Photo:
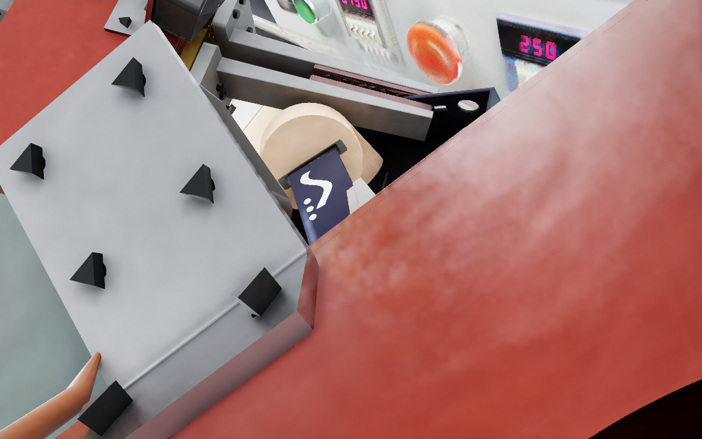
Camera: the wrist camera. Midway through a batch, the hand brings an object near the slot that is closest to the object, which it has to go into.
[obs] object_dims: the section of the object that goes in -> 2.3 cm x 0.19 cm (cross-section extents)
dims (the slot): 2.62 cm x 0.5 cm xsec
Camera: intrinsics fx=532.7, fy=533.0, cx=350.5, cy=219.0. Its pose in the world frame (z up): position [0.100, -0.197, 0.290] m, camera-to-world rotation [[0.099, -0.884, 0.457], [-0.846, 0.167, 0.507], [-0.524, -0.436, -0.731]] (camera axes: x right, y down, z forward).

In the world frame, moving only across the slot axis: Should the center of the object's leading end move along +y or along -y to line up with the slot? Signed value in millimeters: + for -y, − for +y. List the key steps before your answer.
Move right ≈ -0.1 mm, along [0.32, -0.84, -0.45]
Move farther from the camera ≈ 2.0 mm, along [-0.54, 0.23, -0.81]
y: -0.1 × -0.84 + 2.0 × 0.23 = 0.5 mm
=> -0.5

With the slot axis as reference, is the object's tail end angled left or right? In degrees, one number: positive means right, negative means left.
5

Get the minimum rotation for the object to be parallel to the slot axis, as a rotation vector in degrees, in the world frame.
[-7, 11, 1]

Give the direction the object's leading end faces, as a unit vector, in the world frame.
[0.85, 0.51, -0.15]

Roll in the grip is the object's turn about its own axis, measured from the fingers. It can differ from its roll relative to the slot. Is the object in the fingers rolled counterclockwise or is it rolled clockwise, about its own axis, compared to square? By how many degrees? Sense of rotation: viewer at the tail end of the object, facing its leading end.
Clockwise, 7°

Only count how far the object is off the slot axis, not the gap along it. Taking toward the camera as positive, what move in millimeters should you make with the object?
-2.0 mm

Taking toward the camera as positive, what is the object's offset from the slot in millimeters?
2.0 mm

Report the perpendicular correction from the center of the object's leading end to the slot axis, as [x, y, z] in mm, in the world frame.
[-1.1, 0.6, -1.5]

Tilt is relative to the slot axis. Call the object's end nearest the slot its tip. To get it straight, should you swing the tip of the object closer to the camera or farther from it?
farther

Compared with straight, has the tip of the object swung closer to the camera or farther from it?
closer

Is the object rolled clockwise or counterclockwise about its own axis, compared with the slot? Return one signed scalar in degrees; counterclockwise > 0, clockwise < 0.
-4

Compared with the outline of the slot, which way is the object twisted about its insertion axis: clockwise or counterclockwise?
It's twisted clockwise.

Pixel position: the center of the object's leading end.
[312, 163]

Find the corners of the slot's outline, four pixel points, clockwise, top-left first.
[283, 177], [335, 143], [341, 152], [289, 186]

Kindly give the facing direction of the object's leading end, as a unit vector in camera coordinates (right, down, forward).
[-0.27, -0.60, 0.76]

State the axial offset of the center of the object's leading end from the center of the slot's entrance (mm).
3.7 mm

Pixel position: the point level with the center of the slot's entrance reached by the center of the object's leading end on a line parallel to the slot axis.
[311, 160]
